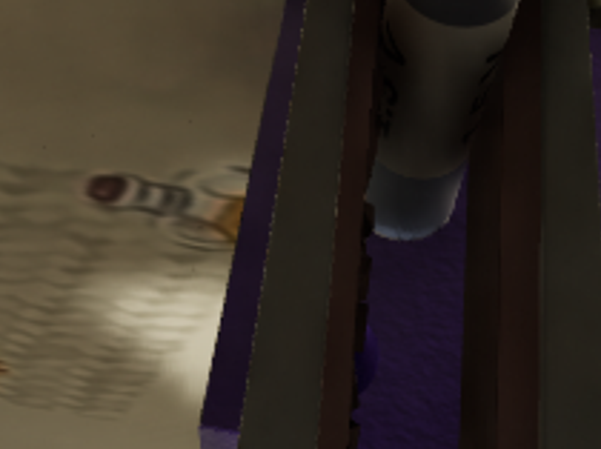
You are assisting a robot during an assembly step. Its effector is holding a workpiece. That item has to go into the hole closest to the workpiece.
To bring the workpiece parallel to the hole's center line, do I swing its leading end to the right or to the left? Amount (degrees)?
right, 2°
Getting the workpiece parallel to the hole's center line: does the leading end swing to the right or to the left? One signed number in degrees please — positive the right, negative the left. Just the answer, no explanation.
2
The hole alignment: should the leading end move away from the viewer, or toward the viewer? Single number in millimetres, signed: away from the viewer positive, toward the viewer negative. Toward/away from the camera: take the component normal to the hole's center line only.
-6.9
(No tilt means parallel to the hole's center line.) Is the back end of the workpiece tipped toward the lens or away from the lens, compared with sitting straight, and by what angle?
Away from the lens, 5°
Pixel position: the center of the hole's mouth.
(330, 354)
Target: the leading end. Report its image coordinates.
(400, 199)
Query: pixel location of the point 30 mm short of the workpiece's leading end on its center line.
(442, 34)
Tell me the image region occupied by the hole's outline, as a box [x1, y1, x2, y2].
[281, 306, 379, 403]
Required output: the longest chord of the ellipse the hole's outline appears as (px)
99 px
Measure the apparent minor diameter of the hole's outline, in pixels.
96 px
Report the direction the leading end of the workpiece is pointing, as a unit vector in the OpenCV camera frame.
[-0.05, 0.59, 0.81]
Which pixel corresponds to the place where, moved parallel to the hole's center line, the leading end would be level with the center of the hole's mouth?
(380, 301)
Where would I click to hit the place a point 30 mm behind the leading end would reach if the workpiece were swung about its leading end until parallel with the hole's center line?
(427, 58)
